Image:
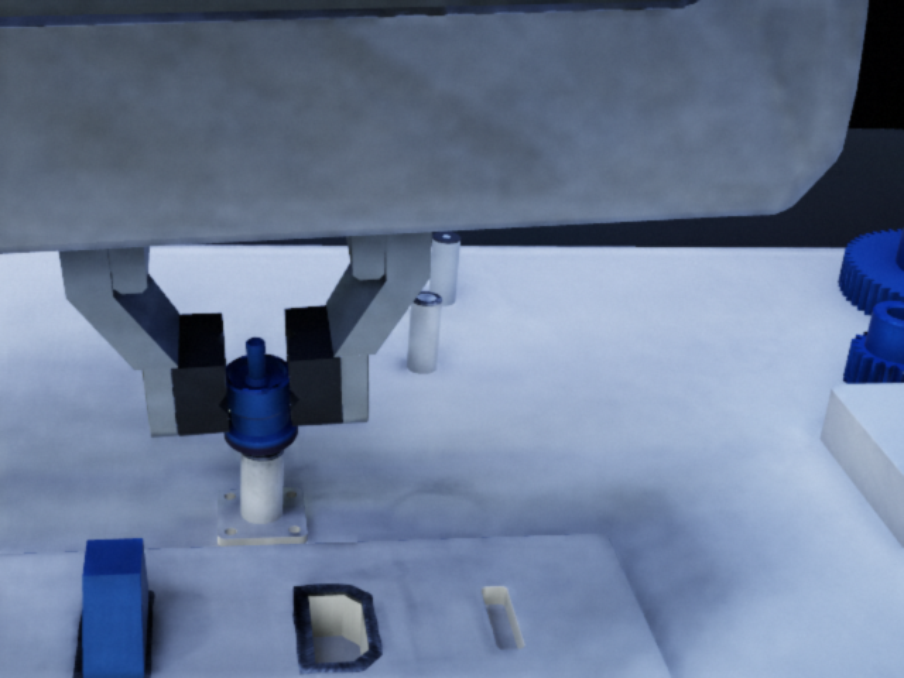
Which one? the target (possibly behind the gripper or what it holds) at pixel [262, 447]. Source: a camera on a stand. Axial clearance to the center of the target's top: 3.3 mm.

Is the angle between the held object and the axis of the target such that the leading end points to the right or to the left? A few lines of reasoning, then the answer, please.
Leading end at (261, 433)
20 mm back along its center line: (255, 349)
If it were straight, that would be at (262, 342)
The difference has a component of 6.3 px to the left
At about 5.41 px/mm, that's 6.3 / 5.41 = 1.2 mm
Its rear end leans asin(1.2 / 20) = 3° that way, so its leading end points to the right
Answer: Right

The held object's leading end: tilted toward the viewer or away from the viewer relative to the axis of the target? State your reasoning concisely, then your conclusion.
If it were straight, the held object would be seen about 59° from end-on
It's seen about 51° from end-on
Its rear end leans 59 - 51 = 8° toward the viewer, so its leading end points away from the viewer
Answer: Away

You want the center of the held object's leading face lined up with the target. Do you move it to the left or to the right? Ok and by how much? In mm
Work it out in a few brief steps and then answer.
Leading end at (261, 433), target at (262, 447)
Gap along the axis ≈ 3.3 mm
Pushed straight on, it lands at (261, 448)
Its miss has a component of 1.2 px to the left
Scale that way ≈ 5.17 px/mm
Offset = 1.2 / 5.17 = 0.2 mm
Answer: 0.2 mm right

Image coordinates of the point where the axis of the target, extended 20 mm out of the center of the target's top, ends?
(263, 357)

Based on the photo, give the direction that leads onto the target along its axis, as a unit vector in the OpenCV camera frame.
[-0.07, 0.89, 0.45]
